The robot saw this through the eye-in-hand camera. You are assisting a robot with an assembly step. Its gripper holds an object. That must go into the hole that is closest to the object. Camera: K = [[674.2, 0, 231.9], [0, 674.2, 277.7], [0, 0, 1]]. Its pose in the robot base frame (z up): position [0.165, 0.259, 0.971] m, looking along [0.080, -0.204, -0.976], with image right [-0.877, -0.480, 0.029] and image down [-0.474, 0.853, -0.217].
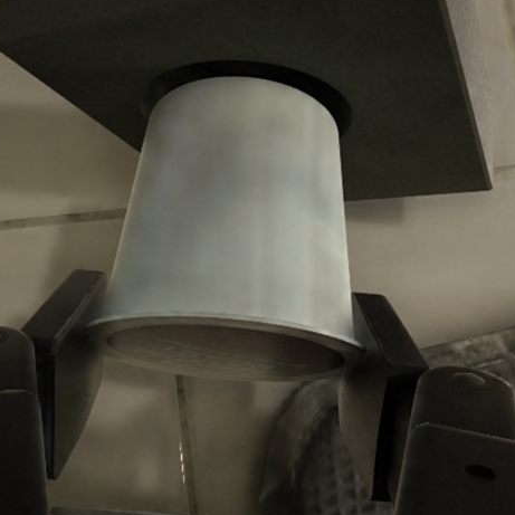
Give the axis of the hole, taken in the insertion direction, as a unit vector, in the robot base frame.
[0.41, -0.91, 0.00]
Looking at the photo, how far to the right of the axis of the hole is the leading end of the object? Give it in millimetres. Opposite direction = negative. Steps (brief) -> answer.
Leading end at x=243, y=128, hole at x=245, y=116
Gap along the axis ≈ 2.7 mm
Pushed straight in, it lands at x=244, y=115
Its miss has a component of 0.8 px left
Scale that way ≈ 5.13 px/mm
Offset = 0.8 / 5.13 = 0.2 mm
So: -0.2
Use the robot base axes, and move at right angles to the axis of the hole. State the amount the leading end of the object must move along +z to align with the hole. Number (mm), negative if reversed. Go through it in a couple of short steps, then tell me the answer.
Move right ≈ 0.1 mm, along [-0.91, -0.41, 0.01]
Move to the far side ≈ 0.3 mm, along [-0.01, 0.00, -1.00]
z: 0.1 × 0.01 + 0.3 × -1.0 = -0.3 mm
So: -0.3
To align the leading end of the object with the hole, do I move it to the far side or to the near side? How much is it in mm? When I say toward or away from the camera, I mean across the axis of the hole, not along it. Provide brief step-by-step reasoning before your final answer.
Leading end at x=243, y=128, hole at x=245, y=116
Gap along the axis ≈ 2.7 mm
Pushed straight in, it lands at x=244, y=115
Its miss has a component of 0.6 px to the near side
Scale that way ≈ 2.33 px/mm
Offset = 0.6 / 2.33 = 0.3 mm
So: far side, 0.3 mm
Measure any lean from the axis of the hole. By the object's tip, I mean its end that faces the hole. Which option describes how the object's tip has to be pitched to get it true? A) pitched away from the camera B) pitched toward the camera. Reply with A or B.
B
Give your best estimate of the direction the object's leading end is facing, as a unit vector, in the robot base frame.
[0.40, -0.91, -0.10]
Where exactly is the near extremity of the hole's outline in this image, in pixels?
x=250, y=59
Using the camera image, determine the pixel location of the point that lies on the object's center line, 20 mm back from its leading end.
x=235, y=223
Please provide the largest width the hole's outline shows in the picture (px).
213 px
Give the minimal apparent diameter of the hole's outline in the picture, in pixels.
96 px
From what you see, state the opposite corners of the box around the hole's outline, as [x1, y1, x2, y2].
[139, 60, 351, 157]
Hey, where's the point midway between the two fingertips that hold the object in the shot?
x=226, y=330
